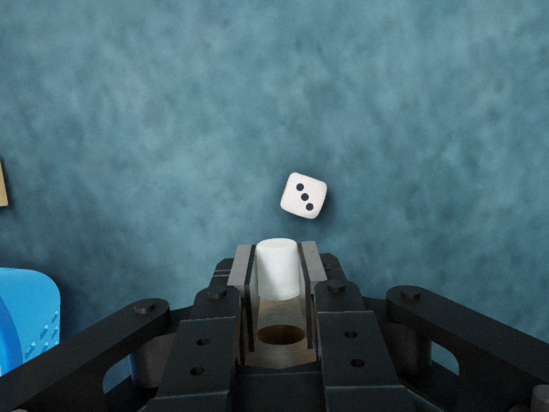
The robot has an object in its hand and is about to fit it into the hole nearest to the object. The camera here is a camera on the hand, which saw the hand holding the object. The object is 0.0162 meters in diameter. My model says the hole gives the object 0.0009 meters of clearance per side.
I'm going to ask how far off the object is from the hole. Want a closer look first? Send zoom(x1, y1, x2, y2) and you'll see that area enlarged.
zoom(160, 170, 350, 360)
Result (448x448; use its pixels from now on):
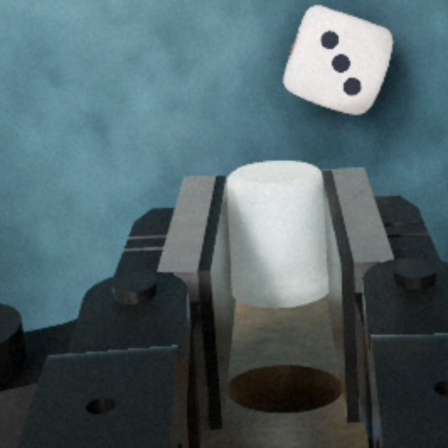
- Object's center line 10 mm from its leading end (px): [277, 226]
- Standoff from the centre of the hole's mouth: 14.8 mm
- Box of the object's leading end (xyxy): [229, 268, 332, 308]
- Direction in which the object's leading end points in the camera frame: [0.05, 0.98, 0.18]
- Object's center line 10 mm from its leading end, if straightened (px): [279, 224]
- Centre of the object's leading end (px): [280, 287]
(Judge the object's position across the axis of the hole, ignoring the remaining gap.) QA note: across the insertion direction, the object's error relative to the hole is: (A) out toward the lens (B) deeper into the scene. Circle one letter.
B
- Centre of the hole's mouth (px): [284, 387]
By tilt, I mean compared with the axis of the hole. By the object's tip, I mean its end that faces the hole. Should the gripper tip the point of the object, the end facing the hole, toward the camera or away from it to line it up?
Toward the camera
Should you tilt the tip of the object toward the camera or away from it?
toward
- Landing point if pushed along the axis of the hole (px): [282, 378]
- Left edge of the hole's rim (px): [226, 388]
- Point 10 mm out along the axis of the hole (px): [283, 324]
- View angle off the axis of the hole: 67.0°
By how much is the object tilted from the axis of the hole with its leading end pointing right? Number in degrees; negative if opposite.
1.6
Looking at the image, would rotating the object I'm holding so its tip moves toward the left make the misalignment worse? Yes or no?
No
